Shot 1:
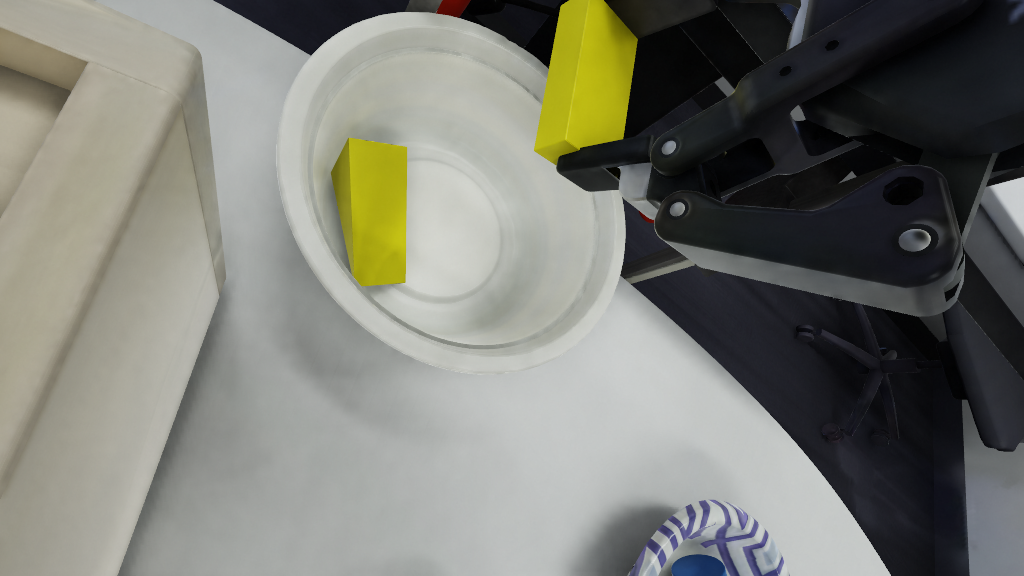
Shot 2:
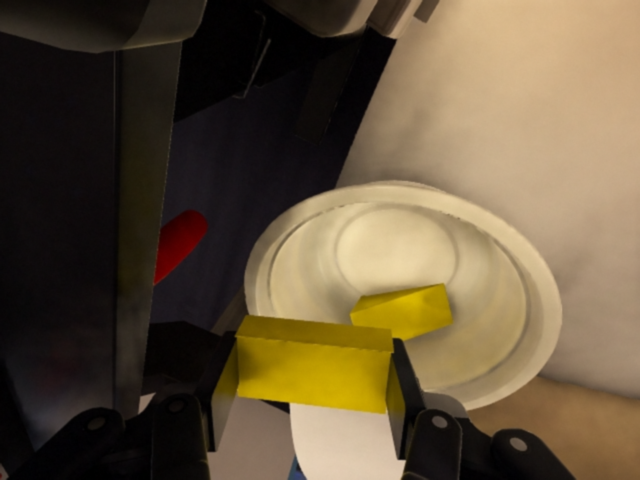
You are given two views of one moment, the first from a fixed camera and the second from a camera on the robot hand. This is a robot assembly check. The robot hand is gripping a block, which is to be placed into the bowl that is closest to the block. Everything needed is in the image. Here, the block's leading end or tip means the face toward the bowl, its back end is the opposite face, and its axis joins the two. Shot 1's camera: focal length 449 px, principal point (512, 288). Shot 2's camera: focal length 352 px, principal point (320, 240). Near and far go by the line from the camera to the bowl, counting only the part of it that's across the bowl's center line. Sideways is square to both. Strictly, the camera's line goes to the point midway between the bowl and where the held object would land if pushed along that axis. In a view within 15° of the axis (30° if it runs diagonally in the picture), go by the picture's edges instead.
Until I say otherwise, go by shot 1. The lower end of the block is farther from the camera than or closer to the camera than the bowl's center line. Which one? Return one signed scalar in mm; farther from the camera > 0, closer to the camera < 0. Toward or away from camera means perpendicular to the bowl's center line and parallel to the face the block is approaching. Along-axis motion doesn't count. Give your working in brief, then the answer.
Shot 1: leading end at (573, 97), bowl at (487, 184)
Shot 2: leading end at (316, 351), bowl at (384, 325)
Let g be the gap along the axis, d the offset away from shot 1's camera, and s the offset downward in shot 1
s ≈ -2.9 mm
In shot 1 it looks 45.7 mm out along the axis: 0.61 g + 0.79 d + 0.01 s = 45.7
In shot 2 it looks 15.5 mm out along the axis: 0.73 g - 0.39 d - 0.56 s = 15.5
Solving: g = 35.4 mm, d = 30.6 mm
Answer: 30.6

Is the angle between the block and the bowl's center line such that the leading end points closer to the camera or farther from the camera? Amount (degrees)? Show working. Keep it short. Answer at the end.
If it were straight, the block would be seen about 52° from end-on
It's seen about 54° from end-on
Its back end leans 54 - 52 = 2° farther from the camera, so its leading end points closer to the camera
Answer: closer, 2°

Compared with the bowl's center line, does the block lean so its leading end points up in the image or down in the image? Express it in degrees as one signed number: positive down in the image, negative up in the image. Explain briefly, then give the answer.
Leading end at (573, 97)
10 mm back along its center line: (594, 88)
If it were straight, that would be at (590, 82)
The difference has a component of 7.4 px down in the image
At about 2.84 px/mm, that's 7.4 / 2.84 = 2.6 mm
Its back end leans asin(2.6 / 10) = 15° that way, so its leading end points up in the image
Answer: -15

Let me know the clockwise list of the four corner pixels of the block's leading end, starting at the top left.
(560, 5), (607, 53), (585, 185), (532, 151)

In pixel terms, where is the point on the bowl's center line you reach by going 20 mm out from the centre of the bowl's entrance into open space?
(512, 162)

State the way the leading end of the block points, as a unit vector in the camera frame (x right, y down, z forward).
[-0.67, 0.02, 0.74]

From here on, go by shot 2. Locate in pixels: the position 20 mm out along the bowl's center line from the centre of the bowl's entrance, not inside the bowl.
(380, 357)

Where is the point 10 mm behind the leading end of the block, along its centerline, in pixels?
(313, 367)

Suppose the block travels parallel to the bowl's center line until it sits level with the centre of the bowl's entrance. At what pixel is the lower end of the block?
(334, 294)

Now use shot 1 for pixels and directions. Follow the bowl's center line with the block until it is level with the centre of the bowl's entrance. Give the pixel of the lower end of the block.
(523, 142)

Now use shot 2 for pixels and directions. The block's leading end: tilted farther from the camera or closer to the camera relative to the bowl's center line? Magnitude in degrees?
farther, 14°

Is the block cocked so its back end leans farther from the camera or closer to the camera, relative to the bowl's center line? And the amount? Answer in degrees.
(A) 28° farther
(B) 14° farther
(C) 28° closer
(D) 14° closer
D
